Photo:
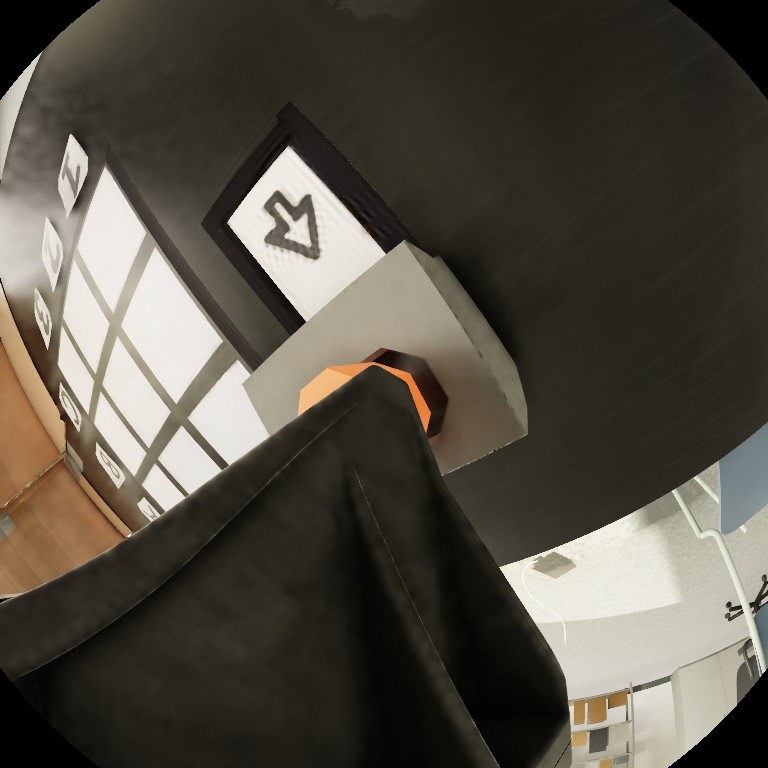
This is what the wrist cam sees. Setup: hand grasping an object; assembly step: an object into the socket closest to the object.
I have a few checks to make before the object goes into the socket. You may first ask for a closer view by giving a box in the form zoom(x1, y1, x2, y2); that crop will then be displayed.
zoom(310, 320, 510, 520)
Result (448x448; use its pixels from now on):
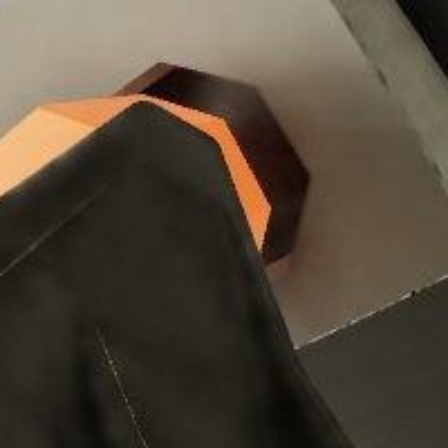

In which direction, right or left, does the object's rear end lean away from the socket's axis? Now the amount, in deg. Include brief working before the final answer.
Leading end at (162, 214)
10 mm back along its center line: (116, 230)
If it were straight, that would be at (128, 236)
The difference has a component of 12.5 px left
At about 7.55 px/mm, that's 12.5 / 7.55 = 1.7 mm
Its rear end leans asin(1.7 / 10) = 10° that way, so its leading end points right
Answer: 10° left

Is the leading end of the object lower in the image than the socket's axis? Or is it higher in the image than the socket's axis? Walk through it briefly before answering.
Leading end at (162, 214), socket at (184, 190)
Gap along the axis ≈ 3.7 mm
Pushed straight in, it lands at (173, 207)
Its miss has a component of 18.0 px down in the image
Scale that way ≈ 7.17 px/mm
Offset = 18.0 / 7.17 = 2.5 mm
Answer: Lower

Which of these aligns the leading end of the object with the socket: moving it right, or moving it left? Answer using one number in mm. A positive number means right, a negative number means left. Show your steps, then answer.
Leading end at (162, 214), socket at (184, 190)
Gap along the axis ≈ 3.7 mm
Pushed straight in, it lands at (173, 207)
Its miss has a component of 10.2 px left
Scale that way ≈ 6.91 px/mm
Offset = 10.2 / 6.91 = 1.5 mm
Answer: +1.5

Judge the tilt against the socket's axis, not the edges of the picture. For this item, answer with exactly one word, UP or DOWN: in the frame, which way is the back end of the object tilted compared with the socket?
UP

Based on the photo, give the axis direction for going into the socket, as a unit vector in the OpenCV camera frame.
[0.40, -0.18, 0.90]

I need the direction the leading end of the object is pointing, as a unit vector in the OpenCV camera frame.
[0.55, -0.12, 0.83]
